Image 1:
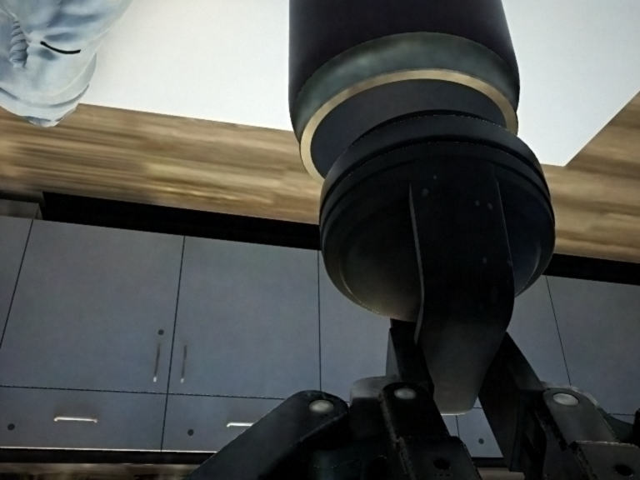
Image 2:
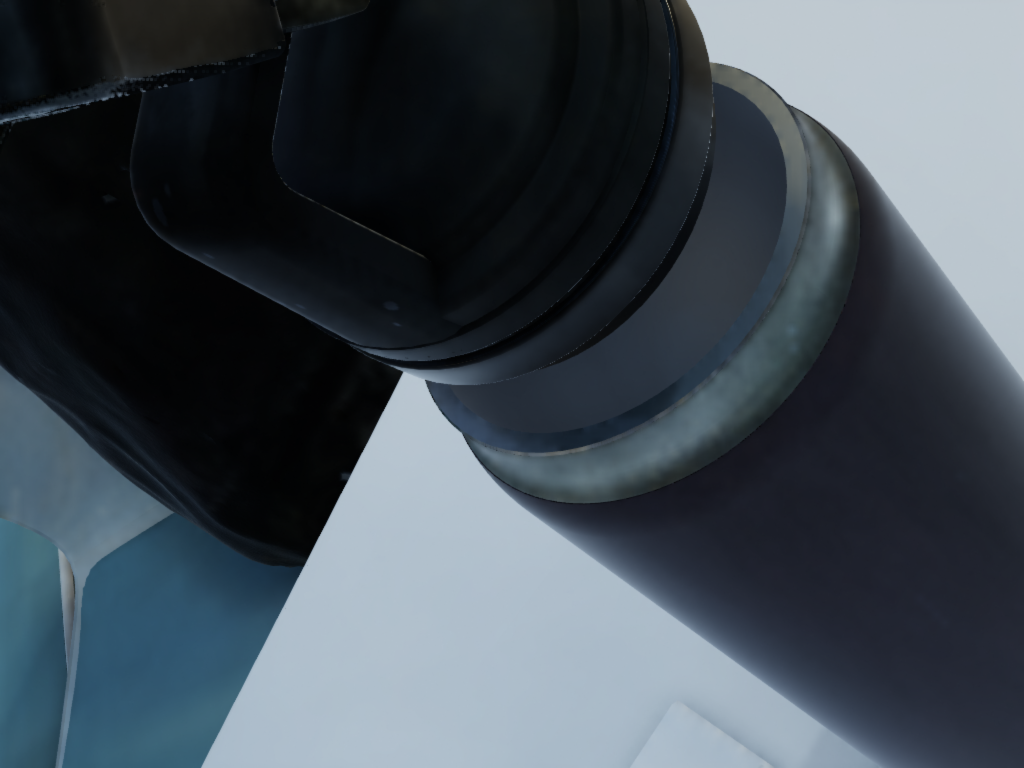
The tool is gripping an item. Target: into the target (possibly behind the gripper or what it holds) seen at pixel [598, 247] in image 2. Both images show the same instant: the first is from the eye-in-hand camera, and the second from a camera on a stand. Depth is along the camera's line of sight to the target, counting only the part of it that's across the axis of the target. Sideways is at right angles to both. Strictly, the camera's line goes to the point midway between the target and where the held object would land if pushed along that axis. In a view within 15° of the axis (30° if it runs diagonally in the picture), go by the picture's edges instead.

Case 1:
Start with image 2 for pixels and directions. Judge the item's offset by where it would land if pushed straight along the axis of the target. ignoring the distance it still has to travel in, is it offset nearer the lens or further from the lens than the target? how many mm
further from the lens, 10 mm
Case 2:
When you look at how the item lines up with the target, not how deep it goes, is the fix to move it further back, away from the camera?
No
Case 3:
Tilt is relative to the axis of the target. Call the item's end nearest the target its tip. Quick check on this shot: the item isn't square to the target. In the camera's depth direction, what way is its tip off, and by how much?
Away from the camera, 11°
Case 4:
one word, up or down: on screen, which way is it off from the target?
up
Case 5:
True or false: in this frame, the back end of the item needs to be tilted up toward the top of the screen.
True
